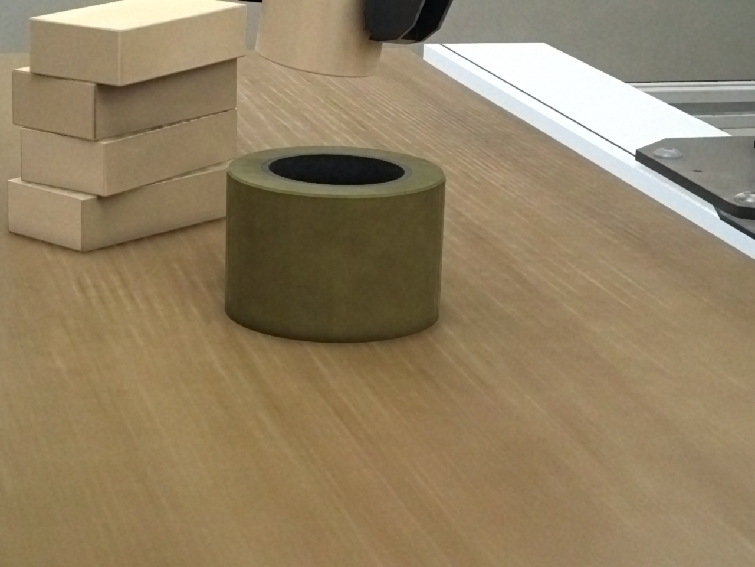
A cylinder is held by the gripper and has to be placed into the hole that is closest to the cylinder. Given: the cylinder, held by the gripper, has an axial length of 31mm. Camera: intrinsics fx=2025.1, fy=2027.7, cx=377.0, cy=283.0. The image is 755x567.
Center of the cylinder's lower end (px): [316, 60]
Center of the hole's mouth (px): [336, 169]
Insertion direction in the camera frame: [-0.04, 0.96, 0.28]
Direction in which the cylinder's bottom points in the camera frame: [-0.17, 0.93, 0.31]
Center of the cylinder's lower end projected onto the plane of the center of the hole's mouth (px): [313, 176]
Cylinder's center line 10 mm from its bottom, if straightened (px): [317, 17]
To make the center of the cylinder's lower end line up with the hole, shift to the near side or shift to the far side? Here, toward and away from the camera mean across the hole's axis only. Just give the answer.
Far side
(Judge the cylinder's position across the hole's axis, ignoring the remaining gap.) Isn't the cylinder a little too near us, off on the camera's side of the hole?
Yes
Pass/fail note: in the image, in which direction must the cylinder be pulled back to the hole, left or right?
Right
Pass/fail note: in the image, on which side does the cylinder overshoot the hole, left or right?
Left
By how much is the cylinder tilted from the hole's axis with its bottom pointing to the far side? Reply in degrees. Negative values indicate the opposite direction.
2.4
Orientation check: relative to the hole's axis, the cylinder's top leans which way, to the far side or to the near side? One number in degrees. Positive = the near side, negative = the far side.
2.4
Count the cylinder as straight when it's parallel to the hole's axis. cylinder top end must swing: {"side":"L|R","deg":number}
{"side":"L","deg":7.9}
